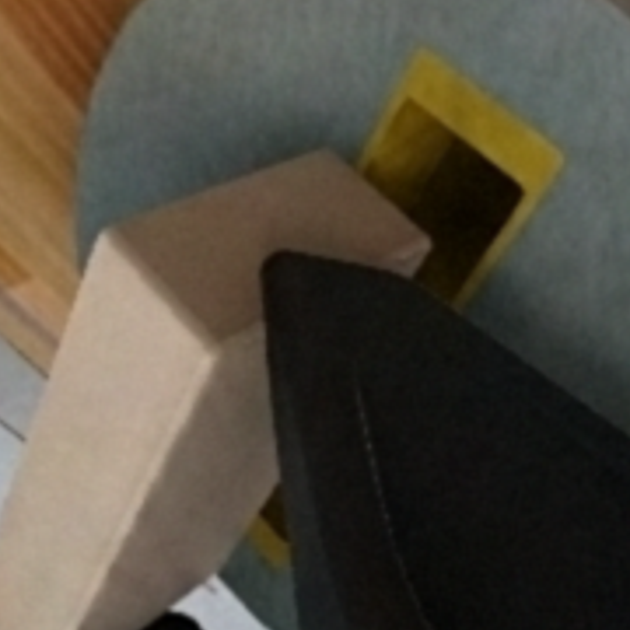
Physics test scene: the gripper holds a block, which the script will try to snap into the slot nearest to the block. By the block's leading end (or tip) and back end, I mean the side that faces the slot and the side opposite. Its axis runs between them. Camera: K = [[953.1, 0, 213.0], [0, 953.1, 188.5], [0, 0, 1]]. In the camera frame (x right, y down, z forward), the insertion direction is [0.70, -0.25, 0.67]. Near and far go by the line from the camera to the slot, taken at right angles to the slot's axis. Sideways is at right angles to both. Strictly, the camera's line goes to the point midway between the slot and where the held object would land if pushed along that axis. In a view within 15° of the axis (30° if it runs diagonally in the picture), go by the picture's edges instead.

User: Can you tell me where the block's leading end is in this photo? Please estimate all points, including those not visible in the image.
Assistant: (268, 387)
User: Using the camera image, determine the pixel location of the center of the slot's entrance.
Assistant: (337, 351)
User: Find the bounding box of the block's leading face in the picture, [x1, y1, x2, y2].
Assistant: [153, 142, 441, 571]
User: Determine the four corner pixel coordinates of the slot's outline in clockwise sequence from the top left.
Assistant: (406, 93), (529, 191), (286, 546), (210, 457)
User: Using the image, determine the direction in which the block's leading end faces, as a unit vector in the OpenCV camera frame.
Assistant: [0.70, -0.25, 0.67]
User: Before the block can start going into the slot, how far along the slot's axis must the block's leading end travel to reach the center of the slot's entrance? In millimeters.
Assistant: 7 mm
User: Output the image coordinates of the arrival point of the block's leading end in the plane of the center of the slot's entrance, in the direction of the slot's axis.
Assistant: (307, 365)
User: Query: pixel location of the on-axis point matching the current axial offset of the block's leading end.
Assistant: (299, 374)
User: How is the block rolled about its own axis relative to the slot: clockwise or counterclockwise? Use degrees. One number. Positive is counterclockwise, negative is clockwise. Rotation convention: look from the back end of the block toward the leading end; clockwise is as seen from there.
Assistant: -1
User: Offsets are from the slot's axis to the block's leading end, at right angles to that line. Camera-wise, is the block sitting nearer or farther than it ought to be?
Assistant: farther
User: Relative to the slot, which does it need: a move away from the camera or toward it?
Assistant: toward
